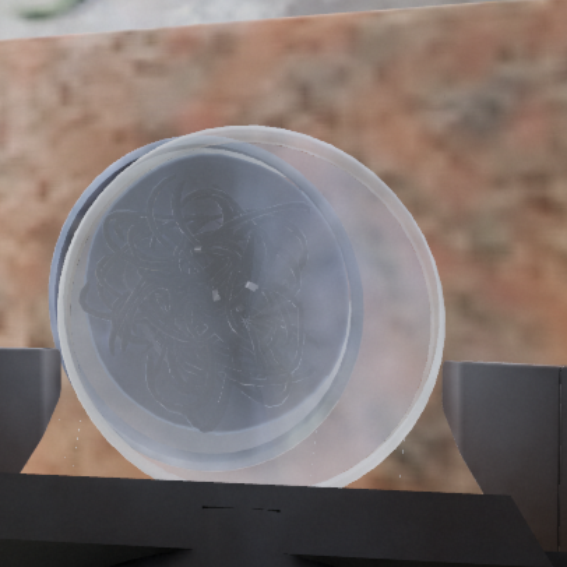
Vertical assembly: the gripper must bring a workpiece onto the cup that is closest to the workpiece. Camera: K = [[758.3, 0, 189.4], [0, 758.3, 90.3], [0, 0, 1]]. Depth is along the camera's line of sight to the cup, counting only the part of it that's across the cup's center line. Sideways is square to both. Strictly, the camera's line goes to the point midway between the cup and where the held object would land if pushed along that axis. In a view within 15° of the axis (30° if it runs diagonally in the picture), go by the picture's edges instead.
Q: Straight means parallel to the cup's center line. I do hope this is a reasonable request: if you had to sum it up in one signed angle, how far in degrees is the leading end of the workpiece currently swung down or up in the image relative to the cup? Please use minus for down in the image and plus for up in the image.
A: +15°

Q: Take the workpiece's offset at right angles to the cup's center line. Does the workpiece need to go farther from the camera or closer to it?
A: Farther from the camera, by 12.8 mm.

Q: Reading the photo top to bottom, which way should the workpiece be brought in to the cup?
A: Toward the top

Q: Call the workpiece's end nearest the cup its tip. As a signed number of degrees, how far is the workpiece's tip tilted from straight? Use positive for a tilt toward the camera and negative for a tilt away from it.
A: -3°

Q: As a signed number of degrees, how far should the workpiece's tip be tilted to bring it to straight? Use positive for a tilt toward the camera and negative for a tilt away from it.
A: +3°

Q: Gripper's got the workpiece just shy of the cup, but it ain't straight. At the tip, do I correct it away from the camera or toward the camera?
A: Toward
